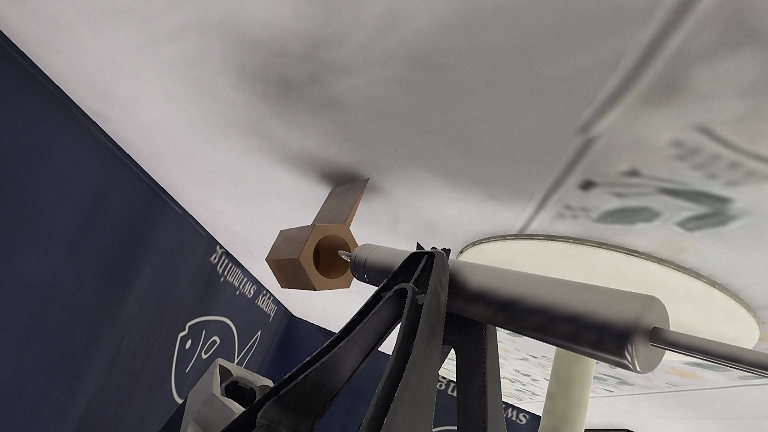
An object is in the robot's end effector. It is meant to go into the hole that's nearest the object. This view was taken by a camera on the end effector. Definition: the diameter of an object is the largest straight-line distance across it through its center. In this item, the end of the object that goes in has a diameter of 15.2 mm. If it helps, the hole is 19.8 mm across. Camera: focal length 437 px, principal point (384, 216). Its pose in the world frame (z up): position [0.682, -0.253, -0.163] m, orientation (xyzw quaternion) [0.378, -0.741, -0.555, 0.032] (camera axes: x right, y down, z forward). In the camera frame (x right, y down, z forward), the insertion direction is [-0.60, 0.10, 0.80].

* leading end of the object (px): (344, 257)
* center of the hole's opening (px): (332, 256)
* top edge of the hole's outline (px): (332, 234)
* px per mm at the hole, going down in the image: 2.3
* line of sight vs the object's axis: 29.5 degrees
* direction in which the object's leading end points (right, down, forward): [-0.55, -0.04, 0.83]
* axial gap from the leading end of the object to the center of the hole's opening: 10 mm
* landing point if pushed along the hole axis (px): (332, 257)
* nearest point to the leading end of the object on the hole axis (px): (344, 256)

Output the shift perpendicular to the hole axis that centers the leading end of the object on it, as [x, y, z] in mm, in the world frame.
[0.2, 0.0, -0.4]

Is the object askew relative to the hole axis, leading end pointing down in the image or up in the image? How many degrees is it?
up, 8.0 degrees

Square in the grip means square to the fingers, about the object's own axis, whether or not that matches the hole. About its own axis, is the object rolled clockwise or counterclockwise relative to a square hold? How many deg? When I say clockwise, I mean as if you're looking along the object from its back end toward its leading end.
counterclockwise, 1.6 degrees

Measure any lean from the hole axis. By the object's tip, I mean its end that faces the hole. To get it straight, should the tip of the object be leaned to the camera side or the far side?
Lean it 3.0° to the camera side.

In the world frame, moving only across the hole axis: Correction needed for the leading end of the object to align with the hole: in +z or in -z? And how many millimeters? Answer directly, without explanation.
0 mm

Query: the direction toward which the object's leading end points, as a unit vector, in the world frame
[0.03, 0.99, -0.15]

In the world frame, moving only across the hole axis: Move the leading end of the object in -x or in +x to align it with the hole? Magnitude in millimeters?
0 mm
